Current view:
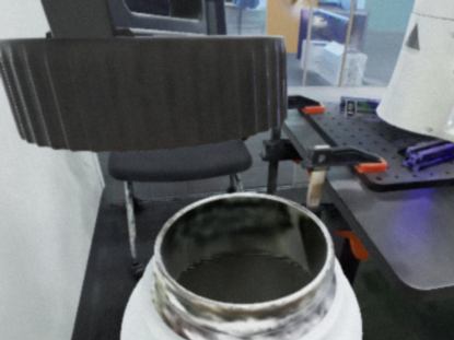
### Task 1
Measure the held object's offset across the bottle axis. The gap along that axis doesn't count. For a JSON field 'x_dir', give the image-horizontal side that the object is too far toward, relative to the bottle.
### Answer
left
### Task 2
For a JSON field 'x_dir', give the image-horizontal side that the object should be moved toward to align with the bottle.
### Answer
right
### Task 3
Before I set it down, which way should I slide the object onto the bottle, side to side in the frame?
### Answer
Right
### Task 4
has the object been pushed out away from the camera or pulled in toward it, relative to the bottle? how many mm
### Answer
pushed out away from the camera, 12 mm
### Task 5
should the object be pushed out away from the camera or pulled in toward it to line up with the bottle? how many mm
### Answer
pulled in toward the camera, 12 mm
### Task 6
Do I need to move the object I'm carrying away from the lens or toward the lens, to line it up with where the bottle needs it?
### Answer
I need to move it toward the lens.
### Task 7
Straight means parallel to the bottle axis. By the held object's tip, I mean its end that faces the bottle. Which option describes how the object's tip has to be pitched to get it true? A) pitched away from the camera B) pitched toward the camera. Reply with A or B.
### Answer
A
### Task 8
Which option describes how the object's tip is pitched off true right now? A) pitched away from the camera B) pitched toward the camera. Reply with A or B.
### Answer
B
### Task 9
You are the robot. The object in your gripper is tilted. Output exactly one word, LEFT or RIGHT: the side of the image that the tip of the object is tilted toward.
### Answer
RIGHT
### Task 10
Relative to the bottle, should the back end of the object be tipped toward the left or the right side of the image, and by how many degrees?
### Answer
Toward the right side, 3 degrees
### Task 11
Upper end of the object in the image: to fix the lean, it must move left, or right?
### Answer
right
